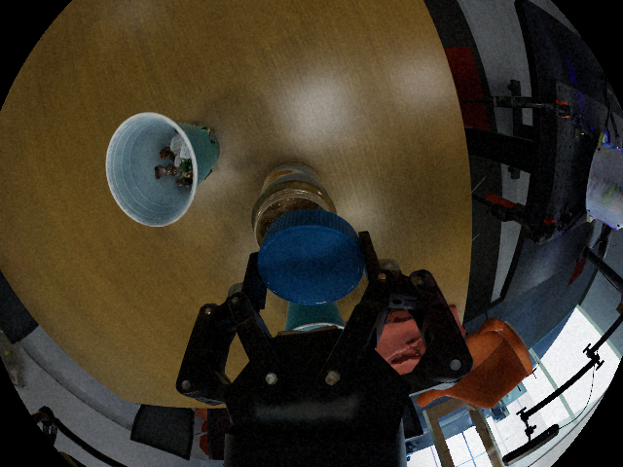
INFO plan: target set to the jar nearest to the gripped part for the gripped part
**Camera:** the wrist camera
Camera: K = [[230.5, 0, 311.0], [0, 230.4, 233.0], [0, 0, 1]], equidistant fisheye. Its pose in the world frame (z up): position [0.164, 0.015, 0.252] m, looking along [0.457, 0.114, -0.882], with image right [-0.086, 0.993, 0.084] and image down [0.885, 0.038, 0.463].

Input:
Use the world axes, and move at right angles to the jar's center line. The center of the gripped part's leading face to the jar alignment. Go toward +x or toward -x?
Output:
-x

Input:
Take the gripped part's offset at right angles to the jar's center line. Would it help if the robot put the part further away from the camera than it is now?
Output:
No

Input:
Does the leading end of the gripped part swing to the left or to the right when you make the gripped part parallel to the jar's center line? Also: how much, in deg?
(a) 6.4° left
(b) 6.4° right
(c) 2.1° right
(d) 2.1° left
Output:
a

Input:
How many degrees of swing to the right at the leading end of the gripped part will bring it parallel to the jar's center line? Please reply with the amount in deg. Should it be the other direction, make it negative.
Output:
-6.4

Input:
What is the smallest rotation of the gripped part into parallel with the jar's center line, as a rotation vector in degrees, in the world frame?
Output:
[-6, -6, 0]

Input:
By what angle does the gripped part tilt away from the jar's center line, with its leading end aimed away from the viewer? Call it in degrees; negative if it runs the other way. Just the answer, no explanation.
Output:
-4.7

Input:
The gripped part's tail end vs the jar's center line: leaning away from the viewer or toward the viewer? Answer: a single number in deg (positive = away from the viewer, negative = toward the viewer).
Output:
4.7

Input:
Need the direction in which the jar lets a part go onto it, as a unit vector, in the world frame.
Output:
[0.00, 0.00, -1.00]

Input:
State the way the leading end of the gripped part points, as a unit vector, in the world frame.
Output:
[-0.10, 0.10, -0.99]
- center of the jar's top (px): (294, 234)
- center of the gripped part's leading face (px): (311, 253)
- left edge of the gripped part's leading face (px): (262, 254)
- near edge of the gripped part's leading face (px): (307, 208)
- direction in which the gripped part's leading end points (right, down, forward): [0.02, -0.54, 0.84]
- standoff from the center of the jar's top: 18 mm
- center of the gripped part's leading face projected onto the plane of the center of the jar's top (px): (309, 241)
